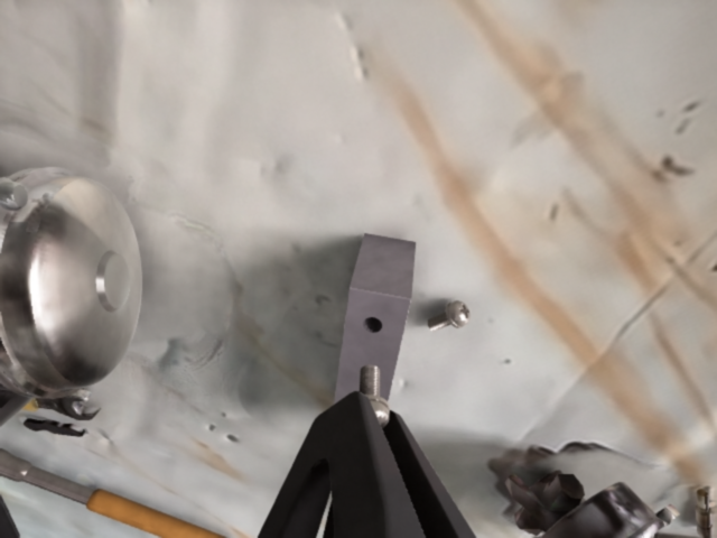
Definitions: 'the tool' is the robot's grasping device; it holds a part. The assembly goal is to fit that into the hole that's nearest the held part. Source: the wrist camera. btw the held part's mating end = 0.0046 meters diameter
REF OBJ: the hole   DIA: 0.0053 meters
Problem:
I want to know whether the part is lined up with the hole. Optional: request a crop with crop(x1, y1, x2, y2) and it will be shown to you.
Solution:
crop(290, 250, 460, 420)
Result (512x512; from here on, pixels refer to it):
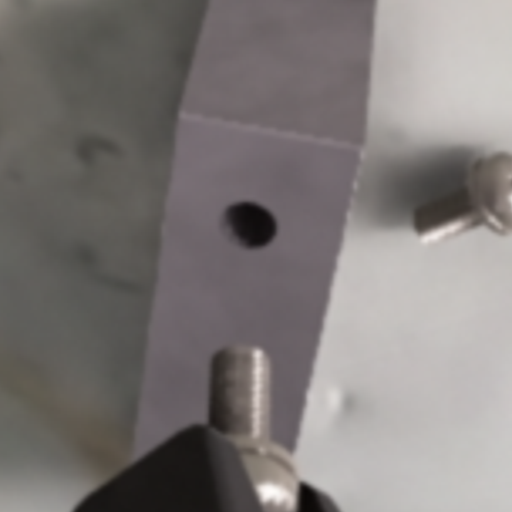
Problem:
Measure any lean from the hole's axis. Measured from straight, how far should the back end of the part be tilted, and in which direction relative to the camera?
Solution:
6.6°, toward the camera
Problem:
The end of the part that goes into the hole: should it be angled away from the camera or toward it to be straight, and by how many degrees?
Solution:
Away from the camera, 6.6°
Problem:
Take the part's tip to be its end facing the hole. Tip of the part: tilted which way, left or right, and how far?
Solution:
6.6° to the left
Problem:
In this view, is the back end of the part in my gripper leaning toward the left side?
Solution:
No
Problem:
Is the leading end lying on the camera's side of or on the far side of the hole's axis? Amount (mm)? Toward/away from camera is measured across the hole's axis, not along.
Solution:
3.3 mm to the camera's side
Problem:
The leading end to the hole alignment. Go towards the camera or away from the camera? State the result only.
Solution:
away
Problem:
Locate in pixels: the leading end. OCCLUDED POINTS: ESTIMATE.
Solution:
(240, 360)
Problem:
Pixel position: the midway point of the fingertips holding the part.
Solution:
(202, 492)
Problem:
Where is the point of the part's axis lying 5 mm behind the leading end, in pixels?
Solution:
(239, 413)
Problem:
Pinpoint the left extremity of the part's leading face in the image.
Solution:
(210, 357)
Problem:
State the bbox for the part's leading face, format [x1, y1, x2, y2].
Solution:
[210, 340, 270, 379]
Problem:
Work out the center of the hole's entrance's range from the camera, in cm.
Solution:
13.0 cm
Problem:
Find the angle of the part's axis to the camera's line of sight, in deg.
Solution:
51.4
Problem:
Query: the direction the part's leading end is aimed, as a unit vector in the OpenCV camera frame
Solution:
[0.04, -0.63, 0.77]
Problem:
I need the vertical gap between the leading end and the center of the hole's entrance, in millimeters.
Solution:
20.5
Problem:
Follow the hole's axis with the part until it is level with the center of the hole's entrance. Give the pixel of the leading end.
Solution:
(267, 200)
